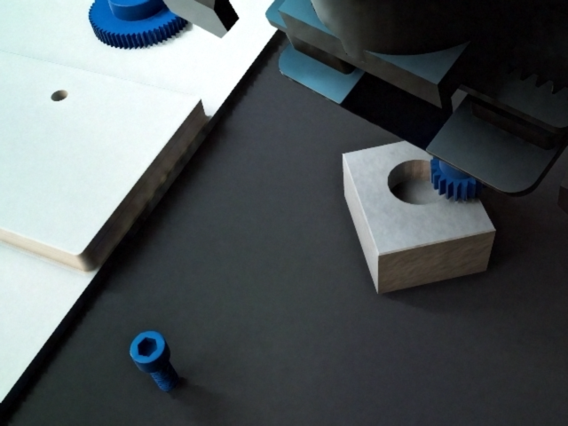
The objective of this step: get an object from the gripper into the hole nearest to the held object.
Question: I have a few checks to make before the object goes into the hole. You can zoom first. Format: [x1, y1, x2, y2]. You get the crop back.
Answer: [298, 70, 568, 340]
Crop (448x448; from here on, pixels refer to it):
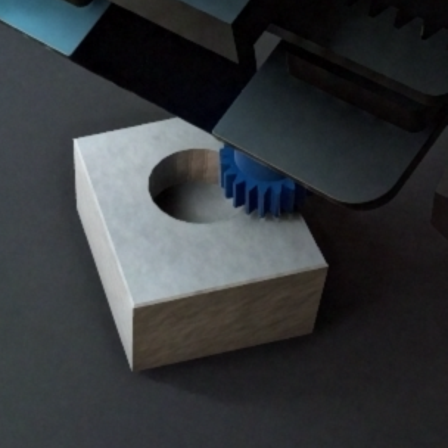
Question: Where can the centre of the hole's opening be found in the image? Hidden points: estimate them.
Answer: [199, 185]
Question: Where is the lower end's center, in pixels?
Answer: [267, 178]
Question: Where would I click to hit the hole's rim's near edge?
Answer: [193, 223]
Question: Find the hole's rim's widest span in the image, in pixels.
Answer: 103 px
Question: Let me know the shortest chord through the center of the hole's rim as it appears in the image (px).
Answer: 75 px
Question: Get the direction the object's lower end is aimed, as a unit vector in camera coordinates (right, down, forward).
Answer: [0.22, 0.51, 0.83]
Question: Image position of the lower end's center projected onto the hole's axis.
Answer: [200, 175]
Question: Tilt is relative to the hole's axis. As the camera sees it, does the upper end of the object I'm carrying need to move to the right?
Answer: Yes
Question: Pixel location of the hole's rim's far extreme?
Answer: [204, 148]
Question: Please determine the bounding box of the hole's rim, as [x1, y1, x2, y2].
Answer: [148, 148, 251, 223]
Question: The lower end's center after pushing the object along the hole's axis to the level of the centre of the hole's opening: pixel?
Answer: [266, 188]
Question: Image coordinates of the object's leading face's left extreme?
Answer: [220, 175]
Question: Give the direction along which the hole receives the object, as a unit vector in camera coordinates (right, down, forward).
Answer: [0.11, 0.63, 0.77]
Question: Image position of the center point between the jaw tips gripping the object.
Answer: [265, 144]
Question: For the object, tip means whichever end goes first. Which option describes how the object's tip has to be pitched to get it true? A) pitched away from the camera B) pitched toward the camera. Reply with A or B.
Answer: B
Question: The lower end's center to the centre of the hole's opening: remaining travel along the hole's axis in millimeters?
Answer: 3.6 mm
